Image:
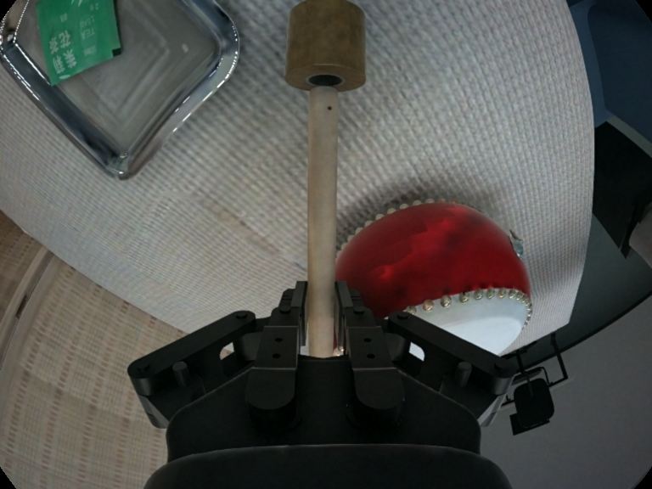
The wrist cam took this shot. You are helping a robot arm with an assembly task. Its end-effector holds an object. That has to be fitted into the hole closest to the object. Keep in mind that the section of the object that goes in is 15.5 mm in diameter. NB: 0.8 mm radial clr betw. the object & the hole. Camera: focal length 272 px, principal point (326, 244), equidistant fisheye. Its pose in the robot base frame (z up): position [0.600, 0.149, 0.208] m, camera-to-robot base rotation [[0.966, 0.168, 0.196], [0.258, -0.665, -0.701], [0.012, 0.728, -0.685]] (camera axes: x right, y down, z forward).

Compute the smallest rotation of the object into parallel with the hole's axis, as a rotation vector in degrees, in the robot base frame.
[0, 0, 0]
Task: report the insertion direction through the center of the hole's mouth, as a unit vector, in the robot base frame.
[-0.19, 0.82, -0.55]
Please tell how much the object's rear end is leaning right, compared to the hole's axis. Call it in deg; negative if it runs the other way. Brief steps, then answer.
Leading end at (323, 89)
50 mm back along its center line: (322, 179)
If it were straight, that would be at (321, 179)
The difference has a component of 1.0 px right
At about 1.89 px/mm, that's 1.0 / 1.89 = 0.5 mm
Its rear end leans asin(0.5 / 50) = 1° that way, so its leading end points left
=> 1
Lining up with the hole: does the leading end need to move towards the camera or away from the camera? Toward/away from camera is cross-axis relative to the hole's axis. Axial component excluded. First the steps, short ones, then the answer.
Leading end at (323, 89), hole at (325, 80)
Gap along the axis ≈ 2.2 mm
Pushed straight in, it lands at (323, 85)
Its miss has a component of 5.2 px away from the camera
Scale that way ≈ 0.63 px/mm
Offset = 5.2 / 0.63 = 8.3 mm
=> Towards
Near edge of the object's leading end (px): (323, 84)
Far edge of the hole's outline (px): (325, 86)
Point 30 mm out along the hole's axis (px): (323, 135)
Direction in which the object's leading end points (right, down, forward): [0.01, -0.97, -0.23]
